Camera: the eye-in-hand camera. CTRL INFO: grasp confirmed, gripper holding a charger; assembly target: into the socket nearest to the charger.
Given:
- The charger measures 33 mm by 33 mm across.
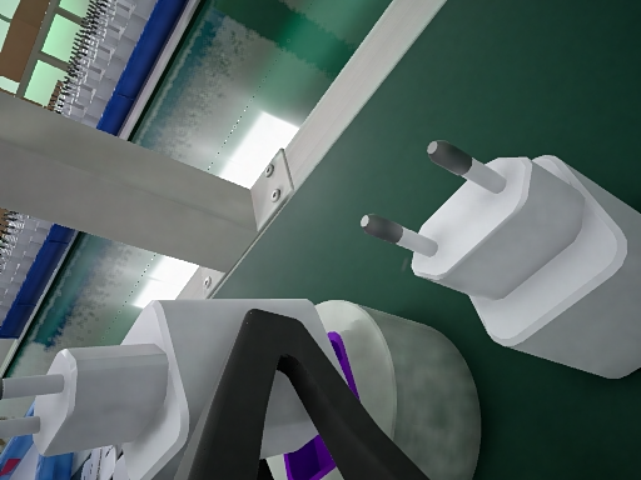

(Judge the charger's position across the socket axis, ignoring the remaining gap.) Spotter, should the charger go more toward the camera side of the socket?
No

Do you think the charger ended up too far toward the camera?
Yes

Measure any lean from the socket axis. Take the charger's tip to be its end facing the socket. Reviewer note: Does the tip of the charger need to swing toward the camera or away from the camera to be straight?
The tip needs to swing 5° toward the camera.

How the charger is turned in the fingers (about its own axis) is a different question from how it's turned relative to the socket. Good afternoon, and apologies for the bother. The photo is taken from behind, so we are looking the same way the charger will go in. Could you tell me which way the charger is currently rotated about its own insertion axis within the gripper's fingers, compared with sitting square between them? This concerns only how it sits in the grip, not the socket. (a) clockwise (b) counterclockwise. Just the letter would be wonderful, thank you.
a

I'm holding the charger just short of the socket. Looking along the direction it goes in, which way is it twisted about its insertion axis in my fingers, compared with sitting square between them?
Clockwise

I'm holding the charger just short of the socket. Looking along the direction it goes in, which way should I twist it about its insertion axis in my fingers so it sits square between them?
Counterclockwise

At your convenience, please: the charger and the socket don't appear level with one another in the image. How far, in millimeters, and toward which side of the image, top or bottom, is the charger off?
Toward the top, 9.0 mm

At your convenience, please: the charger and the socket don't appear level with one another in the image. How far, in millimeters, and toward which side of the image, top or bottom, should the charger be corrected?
Toward the bottom, 9.0 mm

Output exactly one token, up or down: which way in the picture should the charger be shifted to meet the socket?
down

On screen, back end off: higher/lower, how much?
Lower, 14°

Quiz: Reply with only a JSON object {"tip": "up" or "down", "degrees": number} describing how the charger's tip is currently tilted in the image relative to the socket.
{"tip": "up", "degrees": 14}

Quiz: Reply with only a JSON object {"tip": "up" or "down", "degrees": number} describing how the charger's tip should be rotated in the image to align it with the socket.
{"tip": "down", "degrees": 14}

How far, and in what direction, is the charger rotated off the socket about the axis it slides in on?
4 degrees clockwise
